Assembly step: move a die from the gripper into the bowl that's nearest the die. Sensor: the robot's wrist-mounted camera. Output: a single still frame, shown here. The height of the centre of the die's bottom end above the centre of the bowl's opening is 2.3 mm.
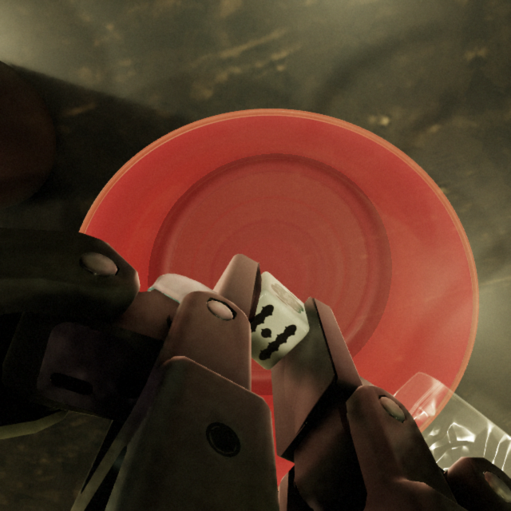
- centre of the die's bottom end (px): (267, 306)
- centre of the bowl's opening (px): (268, 323)
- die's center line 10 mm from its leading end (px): (267, 322)
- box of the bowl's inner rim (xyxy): [72, 115, 472, 486]
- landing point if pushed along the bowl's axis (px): (267, 303)
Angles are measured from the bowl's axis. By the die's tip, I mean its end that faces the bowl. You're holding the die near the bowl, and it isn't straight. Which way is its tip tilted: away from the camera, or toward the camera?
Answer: toward
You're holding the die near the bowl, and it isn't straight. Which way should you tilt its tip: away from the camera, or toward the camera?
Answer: away
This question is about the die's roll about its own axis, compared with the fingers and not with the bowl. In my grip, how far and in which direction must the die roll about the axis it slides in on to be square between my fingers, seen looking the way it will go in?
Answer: 11° counterclockwise
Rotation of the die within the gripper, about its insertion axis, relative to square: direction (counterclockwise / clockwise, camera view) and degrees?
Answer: clockwise, 11°
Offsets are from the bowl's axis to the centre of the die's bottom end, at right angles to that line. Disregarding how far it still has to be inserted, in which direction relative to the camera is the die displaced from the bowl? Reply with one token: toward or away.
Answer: toward
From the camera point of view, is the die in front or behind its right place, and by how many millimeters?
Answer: In front, 6 mm
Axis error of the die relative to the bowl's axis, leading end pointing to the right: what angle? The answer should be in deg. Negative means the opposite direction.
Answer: -1
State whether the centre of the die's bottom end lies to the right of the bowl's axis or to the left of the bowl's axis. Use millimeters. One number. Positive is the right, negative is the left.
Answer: 0
